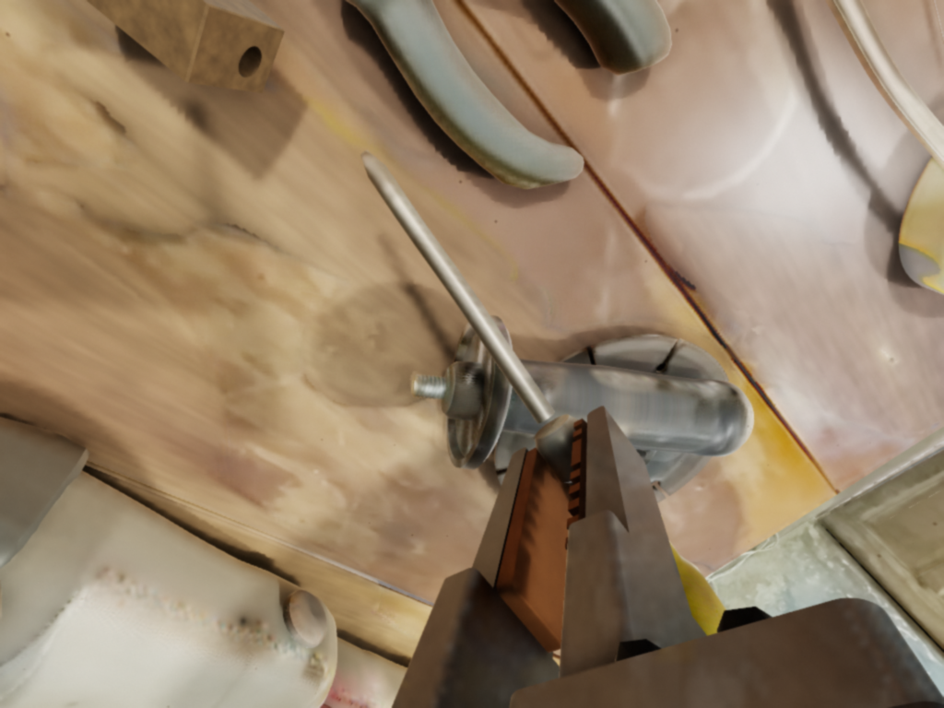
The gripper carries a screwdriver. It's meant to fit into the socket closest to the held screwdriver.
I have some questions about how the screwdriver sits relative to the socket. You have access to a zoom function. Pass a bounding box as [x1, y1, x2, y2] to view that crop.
[160, 0, 490, 330]
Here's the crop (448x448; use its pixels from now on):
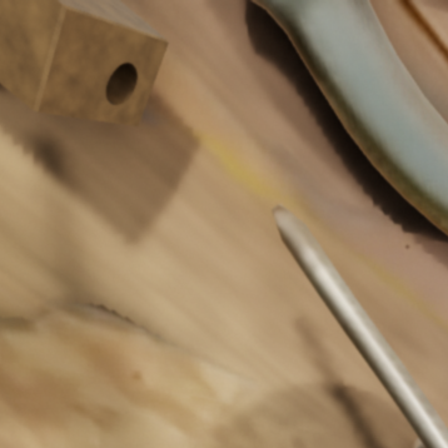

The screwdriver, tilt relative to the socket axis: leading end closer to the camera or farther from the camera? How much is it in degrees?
farther, 4°

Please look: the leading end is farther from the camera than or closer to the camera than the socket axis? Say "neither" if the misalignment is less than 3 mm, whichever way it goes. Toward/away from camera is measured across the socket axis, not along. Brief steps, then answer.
Leading end at x=276, y=207, socket at x=121, y=84
Gap along the axis ≈ 32.9 mm
Pushed straight in, it lands at x=116, y=75
Its miss has a component of 9.4 px closer to the camera
Scale that way ≈ 4.55 px/mm
Offset = 9.4 / 4.55 = 2.1 mm
Answer: neither
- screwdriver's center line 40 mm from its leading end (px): x=414, y=412
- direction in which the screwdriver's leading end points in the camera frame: [-0.56, -0.83, 0.00]
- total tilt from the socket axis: 17°
